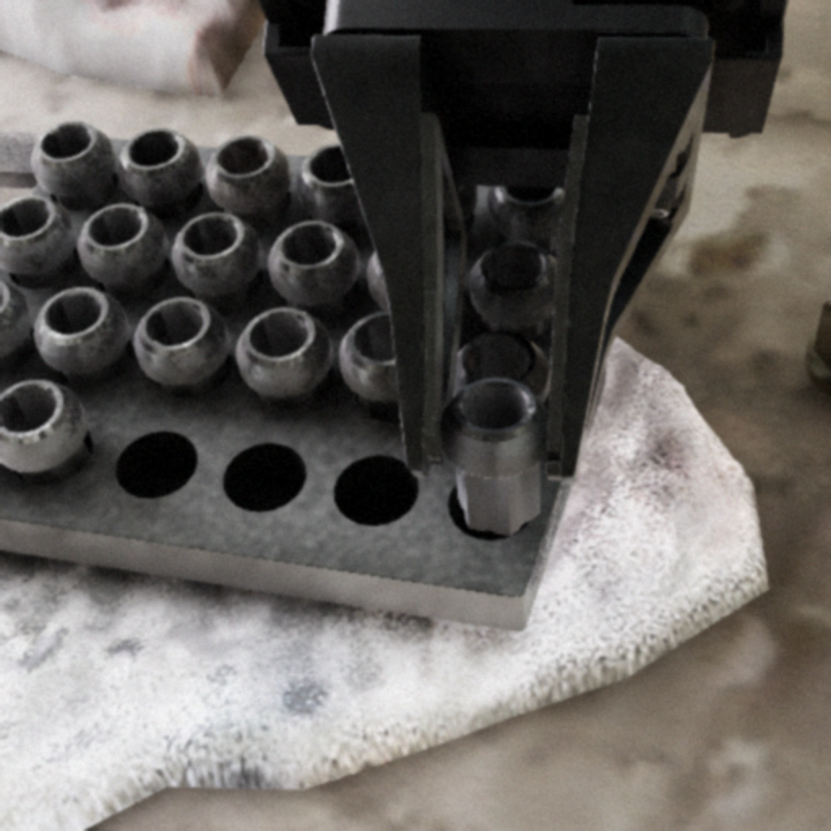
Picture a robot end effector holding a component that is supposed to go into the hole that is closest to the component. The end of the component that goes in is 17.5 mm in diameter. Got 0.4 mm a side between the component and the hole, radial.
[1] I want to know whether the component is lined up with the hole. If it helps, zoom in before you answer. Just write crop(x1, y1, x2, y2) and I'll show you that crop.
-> crop(340, 340, 610, 610)
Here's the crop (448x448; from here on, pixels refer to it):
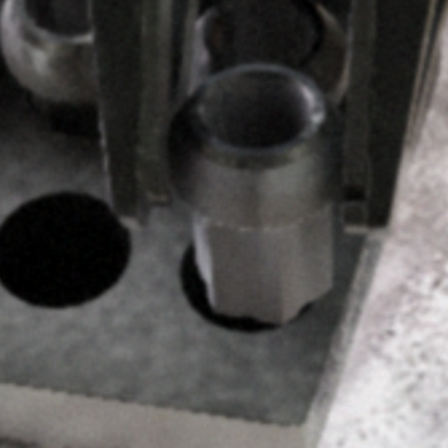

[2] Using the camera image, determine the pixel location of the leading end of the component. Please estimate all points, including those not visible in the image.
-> (264, 276)

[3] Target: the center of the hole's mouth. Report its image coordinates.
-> (251, 272)

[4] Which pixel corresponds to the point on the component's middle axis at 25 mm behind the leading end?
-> (257, 129)

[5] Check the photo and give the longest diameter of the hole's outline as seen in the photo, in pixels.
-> 144 px

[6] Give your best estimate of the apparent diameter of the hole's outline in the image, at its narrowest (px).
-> 120 px

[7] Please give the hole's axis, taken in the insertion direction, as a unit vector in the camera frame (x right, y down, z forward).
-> [0.10, 0.61, 0.79]

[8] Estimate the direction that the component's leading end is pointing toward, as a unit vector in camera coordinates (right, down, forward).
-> [0.07, 0.74, 0.67]

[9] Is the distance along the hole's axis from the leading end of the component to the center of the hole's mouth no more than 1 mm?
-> no

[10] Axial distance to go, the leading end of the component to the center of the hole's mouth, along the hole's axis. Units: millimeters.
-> 6.5 mm

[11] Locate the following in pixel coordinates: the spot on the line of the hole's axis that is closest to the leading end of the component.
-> (249, 243)

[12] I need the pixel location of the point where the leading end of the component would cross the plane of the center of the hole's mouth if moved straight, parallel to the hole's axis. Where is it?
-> (266, 304)

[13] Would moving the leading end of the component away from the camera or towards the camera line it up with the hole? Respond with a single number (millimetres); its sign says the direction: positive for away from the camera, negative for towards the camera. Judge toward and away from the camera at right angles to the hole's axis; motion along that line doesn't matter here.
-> 5.2

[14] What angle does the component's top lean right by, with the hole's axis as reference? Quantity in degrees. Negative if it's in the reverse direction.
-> 2

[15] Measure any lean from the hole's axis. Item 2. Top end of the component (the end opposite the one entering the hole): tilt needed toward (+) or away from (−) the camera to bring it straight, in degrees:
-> 10°

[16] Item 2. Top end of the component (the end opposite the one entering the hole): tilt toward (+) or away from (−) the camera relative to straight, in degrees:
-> -10°

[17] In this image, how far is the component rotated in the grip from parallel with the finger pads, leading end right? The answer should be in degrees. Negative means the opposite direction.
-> 0
